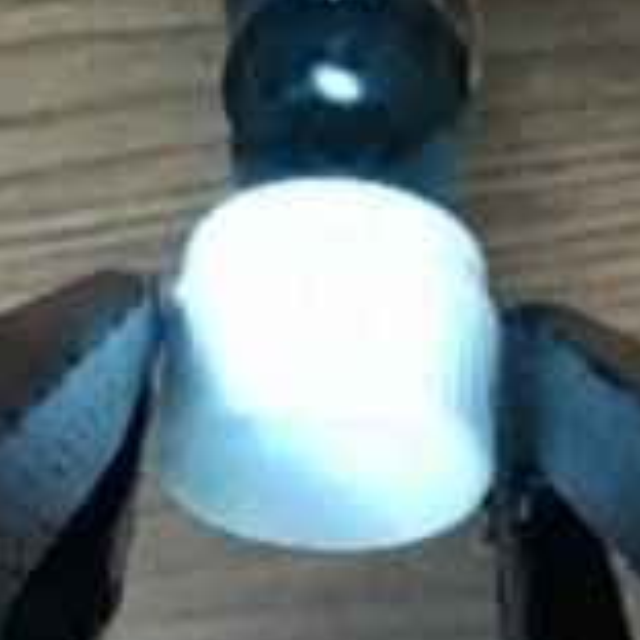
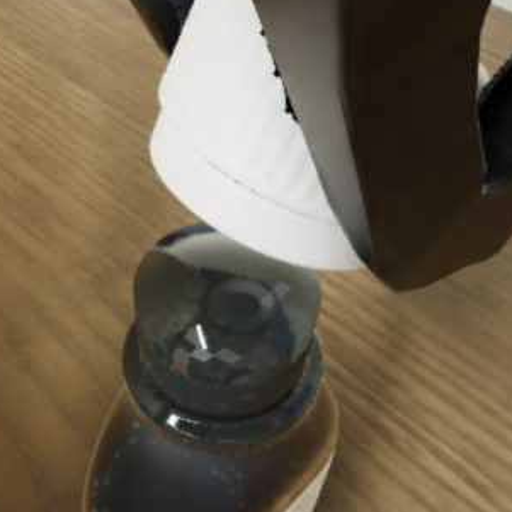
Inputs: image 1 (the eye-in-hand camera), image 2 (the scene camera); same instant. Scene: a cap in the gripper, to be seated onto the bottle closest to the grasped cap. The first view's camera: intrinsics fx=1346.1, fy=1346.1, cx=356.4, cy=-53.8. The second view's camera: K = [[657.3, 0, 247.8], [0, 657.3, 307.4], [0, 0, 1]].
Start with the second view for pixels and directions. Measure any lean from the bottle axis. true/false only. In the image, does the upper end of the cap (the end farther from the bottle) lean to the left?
false

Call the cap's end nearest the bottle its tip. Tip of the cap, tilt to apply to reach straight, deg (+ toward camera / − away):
-14.3°

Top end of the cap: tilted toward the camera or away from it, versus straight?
Away

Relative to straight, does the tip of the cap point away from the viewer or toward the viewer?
toward

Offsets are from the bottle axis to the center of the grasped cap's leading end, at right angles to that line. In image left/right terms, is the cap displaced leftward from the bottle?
No

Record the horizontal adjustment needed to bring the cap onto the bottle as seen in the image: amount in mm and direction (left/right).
4.0 mm left

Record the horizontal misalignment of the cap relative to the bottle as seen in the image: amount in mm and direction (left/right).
4.0 mm right

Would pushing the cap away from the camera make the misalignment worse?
Yes
